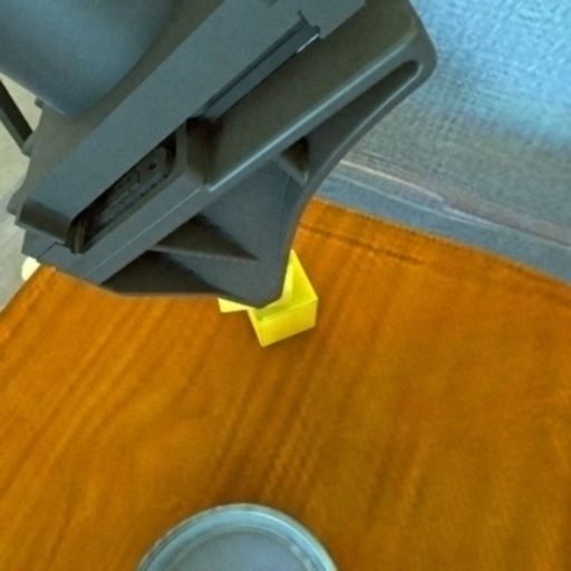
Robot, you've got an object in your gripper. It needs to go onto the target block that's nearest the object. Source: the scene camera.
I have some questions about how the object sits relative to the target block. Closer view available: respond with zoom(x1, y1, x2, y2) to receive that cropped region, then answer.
zoom(150, 170, 380, 400)
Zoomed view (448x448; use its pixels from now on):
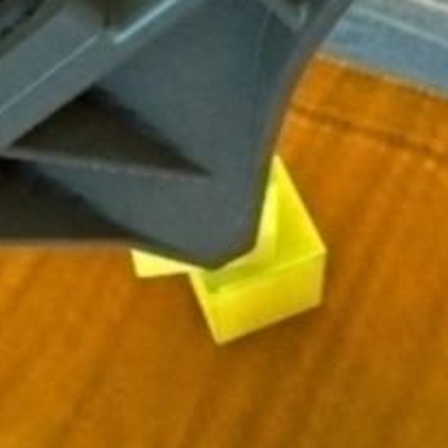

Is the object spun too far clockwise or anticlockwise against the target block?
clockwise

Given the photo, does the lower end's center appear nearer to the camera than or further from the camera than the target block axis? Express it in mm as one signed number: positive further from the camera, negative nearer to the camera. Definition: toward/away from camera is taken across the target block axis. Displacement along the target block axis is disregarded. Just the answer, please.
-1.2
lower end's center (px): (202, 216)
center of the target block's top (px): (245, 221)
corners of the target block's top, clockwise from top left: (164, 191), (277, 151), (329, 252), (209, 297)
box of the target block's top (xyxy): [164, 151, 329, 297]
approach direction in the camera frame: [0.01, 0.49, 0.87]
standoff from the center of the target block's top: 6.4 mm
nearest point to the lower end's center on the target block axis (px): (244, 207)
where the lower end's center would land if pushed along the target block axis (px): (204, 229)
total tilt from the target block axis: 4 degrees
